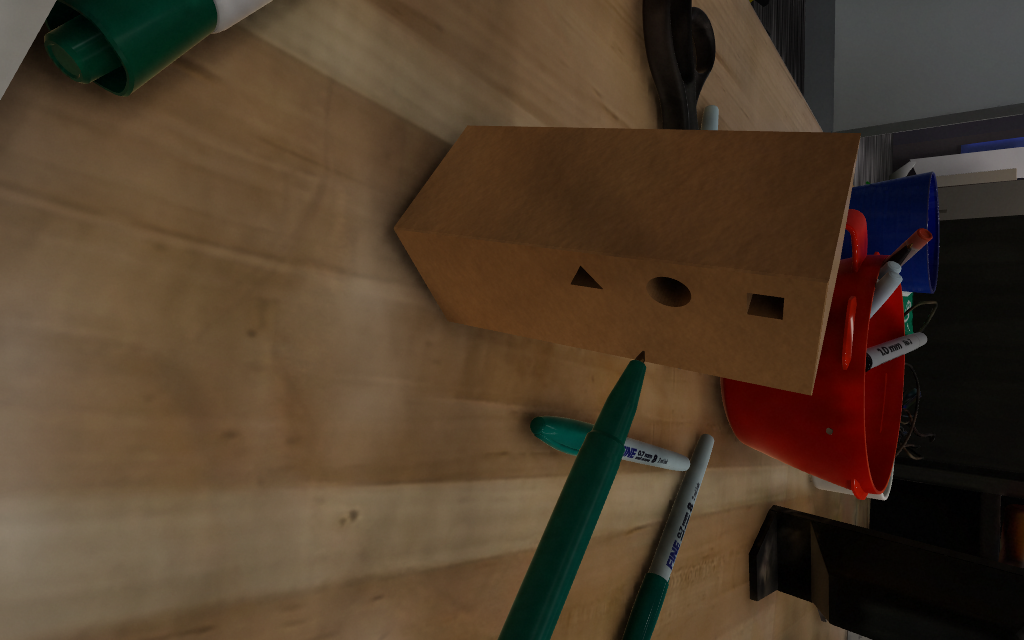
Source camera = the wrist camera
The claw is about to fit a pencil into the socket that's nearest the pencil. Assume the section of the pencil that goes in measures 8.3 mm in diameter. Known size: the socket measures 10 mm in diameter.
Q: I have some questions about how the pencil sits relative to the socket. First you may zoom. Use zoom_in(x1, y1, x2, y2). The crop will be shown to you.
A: zoom_in(530, 220, 790, 480)
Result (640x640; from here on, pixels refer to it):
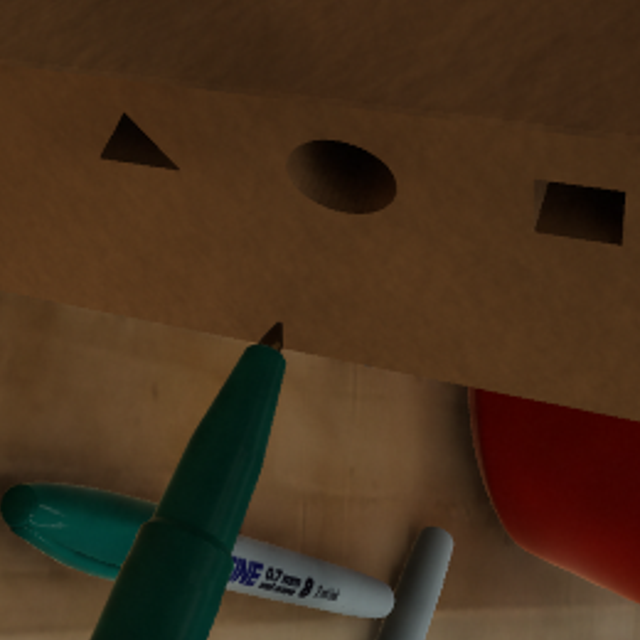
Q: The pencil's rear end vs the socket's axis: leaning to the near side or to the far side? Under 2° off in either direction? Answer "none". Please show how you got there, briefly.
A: If it were straight, the pencil would be seen about 59° from end-on
It's seen about 65° from end-on
Its rear end leans 65 - 59 = 6° to the far side, so its leading end points to the near side
So: Far side
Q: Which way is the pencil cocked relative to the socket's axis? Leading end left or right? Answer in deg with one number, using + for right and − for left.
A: 1
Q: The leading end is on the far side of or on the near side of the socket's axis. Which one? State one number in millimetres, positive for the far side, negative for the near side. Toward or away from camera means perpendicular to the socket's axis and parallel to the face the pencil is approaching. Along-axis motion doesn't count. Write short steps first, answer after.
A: Leading end at [279, 323], socket at [340, 177]
Gap along the axis ≈ 15.3 mm
Pushed straight in, it lands at [331, 189]
Its miss has a component of 14.3 px to the far side
Scale that way ≈ 6.69 px/mm
Offset = 14.3 / 6.69 = 2.1 mm
So: 2.1
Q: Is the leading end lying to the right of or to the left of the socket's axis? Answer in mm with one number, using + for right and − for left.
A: -0.4
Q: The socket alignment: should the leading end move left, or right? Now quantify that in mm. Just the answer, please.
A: Right, 0.4 mm
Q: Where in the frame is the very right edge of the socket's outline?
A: [395, 197]
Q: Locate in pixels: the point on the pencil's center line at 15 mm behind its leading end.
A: [216, 475]
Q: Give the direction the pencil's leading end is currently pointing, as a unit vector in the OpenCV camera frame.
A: [0.43, -0.82, 0.38]
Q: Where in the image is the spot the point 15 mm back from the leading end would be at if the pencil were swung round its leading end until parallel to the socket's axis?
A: [223, 470]
